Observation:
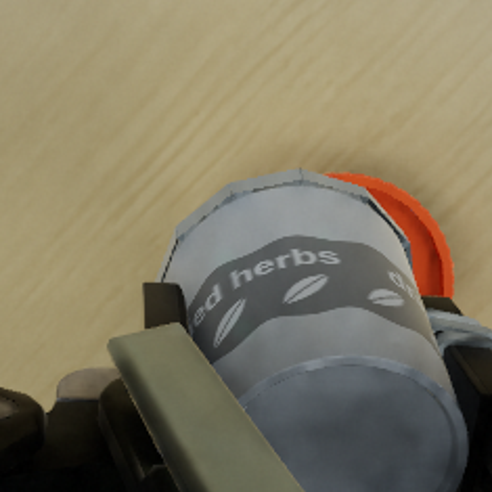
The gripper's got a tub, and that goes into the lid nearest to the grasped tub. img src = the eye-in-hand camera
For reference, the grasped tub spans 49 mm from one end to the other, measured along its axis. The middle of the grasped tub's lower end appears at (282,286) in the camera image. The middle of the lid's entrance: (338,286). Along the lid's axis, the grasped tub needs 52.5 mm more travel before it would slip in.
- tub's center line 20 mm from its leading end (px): (300,348)
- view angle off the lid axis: 12°
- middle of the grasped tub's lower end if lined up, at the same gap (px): (366,343)
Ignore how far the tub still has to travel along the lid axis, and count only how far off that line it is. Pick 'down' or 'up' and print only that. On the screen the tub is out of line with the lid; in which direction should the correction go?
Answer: down
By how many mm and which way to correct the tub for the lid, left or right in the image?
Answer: 15.3 mm right
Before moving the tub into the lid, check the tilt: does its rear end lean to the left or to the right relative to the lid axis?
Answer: right
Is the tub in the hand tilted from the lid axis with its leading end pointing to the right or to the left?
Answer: left
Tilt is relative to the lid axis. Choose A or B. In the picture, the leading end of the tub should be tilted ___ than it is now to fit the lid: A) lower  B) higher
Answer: A
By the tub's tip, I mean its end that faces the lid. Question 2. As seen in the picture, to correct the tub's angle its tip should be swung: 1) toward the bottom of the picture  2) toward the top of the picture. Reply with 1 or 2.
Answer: 1
